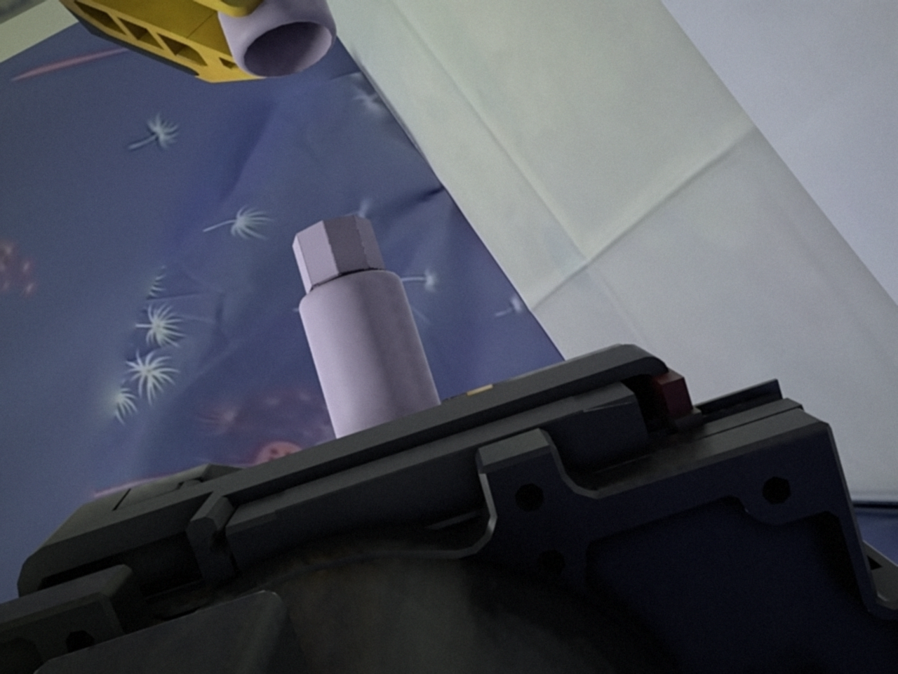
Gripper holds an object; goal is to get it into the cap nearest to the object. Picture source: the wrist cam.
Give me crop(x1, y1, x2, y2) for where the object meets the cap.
crop(170, 0, 690, 520)
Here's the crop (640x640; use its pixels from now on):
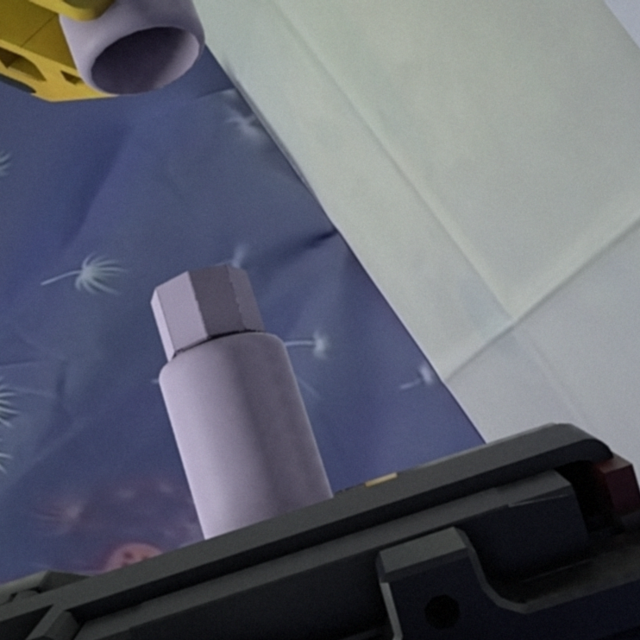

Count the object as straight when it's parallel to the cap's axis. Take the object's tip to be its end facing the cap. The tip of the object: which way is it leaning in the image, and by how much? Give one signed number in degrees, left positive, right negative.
-3°

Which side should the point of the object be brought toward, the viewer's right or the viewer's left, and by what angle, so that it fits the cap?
The viewer's left, 3°

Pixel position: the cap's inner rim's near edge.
(134, 30)

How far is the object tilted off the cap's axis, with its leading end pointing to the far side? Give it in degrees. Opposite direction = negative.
1

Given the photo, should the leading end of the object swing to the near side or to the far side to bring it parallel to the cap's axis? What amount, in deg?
1° to the near side

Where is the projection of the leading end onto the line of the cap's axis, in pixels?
(218, 254)

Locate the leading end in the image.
(198, 286)

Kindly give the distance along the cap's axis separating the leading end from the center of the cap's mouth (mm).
35.0

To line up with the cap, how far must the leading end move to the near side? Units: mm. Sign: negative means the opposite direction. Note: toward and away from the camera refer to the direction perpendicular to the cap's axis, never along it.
11.5

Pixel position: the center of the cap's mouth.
(145, 61)

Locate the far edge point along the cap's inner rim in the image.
(155, 89)

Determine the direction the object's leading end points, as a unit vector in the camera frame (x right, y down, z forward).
[-0.30, -0.93, 0.19]

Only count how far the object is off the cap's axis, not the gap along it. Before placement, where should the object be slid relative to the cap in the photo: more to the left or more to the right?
It should be slid more to the right.

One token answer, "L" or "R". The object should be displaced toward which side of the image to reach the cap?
R

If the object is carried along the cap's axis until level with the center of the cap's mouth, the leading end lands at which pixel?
(130, 104)

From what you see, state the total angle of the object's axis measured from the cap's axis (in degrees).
4
